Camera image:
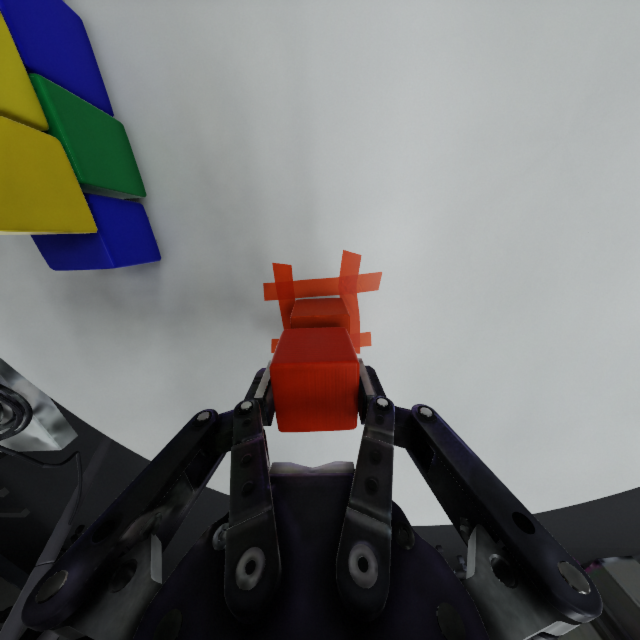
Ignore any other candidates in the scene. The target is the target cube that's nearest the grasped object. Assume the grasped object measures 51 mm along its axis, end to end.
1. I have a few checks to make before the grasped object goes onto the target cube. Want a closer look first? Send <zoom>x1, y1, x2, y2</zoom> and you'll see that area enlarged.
<zoom>210, 270, 360, 420</zoom>
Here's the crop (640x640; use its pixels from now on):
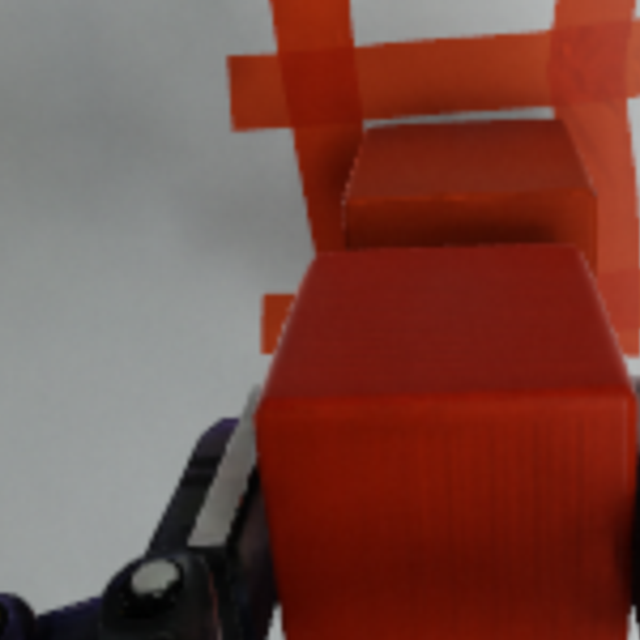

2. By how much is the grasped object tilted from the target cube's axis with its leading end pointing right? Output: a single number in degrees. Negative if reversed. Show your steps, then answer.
Leading end at (451, 365)
50 mm back along its center line: (448, 557)
If it were straight, that would be at (448, 572)
The difference has a component of 0.4 px right
At about 7.4 px/mm, that's 0.4 / 7.4 = 0.1 mm
Its rear end leans asin(0.1 / 50) = 0° that way
Final answer: 0

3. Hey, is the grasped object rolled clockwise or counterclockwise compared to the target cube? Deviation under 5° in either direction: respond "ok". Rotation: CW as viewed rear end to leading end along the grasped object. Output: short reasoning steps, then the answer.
Across its leading end, its midline runs from (321, 369) to (582, 361)
Matched to the target cube, that would run from (321, 371) to (582, 360)
So it's rolled about 1° clockwise
Final answer: ok

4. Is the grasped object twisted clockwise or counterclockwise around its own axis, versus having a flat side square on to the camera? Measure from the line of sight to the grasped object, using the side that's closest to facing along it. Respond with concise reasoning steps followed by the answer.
Across its leading end, its midline runs from (321, 369) to (582, 361)
Square to the camera, that would run from (321, 363) to (581, 367)
So it's rolled about 3° counterclockwise
Final answer: counterclockwise

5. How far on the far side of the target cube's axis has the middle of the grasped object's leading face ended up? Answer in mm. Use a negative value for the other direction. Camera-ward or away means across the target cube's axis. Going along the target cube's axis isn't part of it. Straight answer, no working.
6.1

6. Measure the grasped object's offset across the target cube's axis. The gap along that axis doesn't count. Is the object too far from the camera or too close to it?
Too far from the camera, by 6.1 mm.

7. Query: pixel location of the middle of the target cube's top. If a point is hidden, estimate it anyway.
(474, 311)

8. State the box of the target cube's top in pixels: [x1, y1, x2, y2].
[338, 191, 599, 418]

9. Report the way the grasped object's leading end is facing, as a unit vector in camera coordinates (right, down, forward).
[-0.01, -0.35, 0.94]

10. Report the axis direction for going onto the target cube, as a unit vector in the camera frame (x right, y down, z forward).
[-0.01, -0.39, 0.92]

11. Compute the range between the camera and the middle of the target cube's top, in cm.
16.8 cm

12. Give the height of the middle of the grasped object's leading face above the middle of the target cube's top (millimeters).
9.9 mm

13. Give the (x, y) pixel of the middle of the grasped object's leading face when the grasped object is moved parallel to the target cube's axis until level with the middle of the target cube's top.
(452, 337)
